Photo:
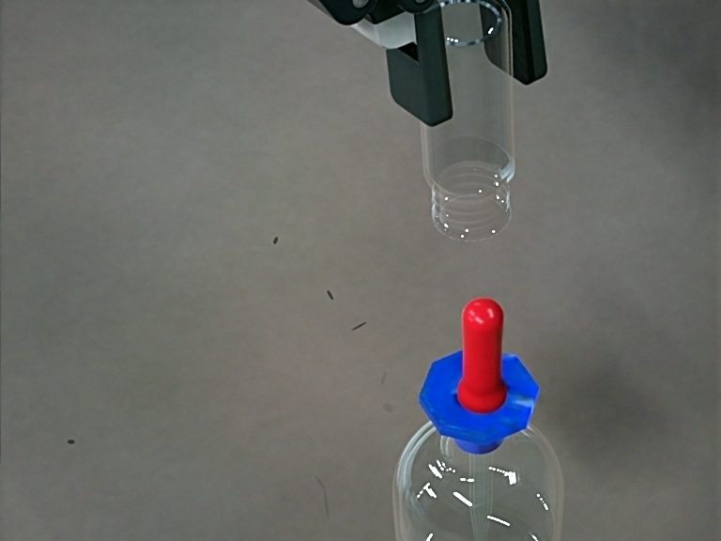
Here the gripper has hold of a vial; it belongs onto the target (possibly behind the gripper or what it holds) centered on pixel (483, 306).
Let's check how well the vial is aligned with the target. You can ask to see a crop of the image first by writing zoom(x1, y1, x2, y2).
zoom(340, 100, 630, 390)
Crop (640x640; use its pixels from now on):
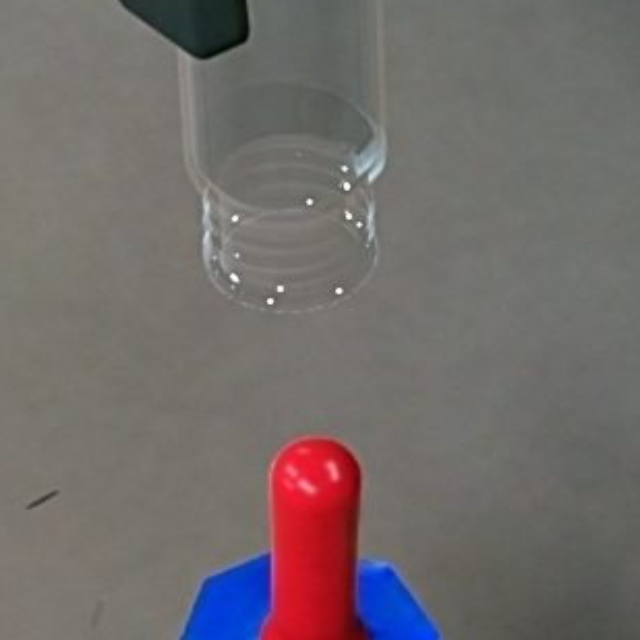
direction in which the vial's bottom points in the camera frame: [0.07, 0.74, 0.67]
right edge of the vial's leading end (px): (378, 256)
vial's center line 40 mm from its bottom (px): (279, 21)
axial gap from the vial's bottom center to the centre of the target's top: 34 mm
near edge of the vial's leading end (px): (289, 316)
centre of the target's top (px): (316, 455)
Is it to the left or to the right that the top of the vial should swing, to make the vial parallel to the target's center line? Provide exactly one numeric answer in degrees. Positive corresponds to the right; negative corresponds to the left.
2
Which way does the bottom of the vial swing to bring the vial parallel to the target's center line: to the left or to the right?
left
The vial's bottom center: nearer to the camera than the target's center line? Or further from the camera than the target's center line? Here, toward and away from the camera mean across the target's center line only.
further
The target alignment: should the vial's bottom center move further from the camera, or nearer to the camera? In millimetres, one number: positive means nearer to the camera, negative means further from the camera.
5
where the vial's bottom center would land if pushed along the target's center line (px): (290, 427)
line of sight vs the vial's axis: 49°
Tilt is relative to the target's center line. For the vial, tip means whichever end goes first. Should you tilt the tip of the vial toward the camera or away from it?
away
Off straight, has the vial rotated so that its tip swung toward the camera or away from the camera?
Toward the camera
